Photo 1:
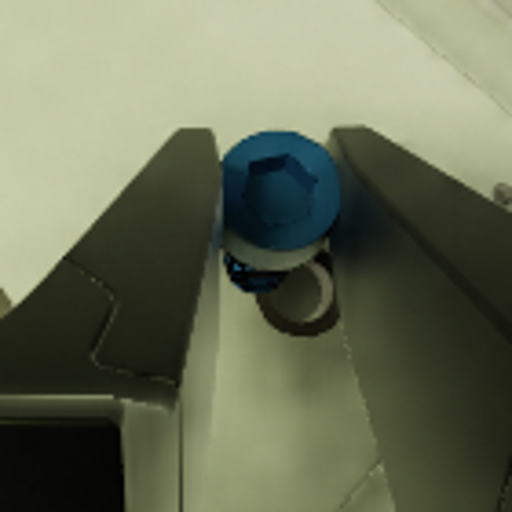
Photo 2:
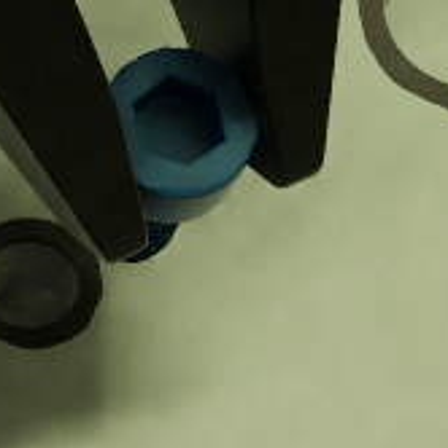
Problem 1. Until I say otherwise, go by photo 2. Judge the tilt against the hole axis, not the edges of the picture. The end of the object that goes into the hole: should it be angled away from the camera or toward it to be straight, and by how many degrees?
Toward the camera, 9°
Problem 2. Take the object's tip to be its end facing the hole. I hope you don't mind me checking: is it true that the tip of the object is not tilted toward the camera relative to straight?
Yes
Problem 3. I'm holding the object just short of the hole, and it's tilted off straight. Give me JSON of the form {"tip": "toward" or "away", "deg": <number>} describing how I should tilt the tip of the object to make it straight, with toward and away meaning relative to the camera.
{"tip": "toward", "deg": 9}
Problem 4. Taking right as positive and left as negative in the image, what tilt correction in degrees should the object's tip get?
7°
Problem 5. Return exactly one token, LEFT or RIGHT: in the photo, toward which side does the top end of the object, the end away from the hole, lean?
RIGHT
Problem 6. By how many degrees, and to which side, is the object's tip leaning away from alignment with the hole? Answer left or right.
7 degrees, left
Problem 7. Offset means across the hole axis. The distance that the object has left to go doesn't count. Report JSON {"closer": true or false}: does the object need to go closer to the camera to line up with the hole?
{"closer": true}
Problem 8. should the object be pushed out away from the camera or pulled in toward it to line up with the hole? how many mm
pulled in toward the camera, 1 mm
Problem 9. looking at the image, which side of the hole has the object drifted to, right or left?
right
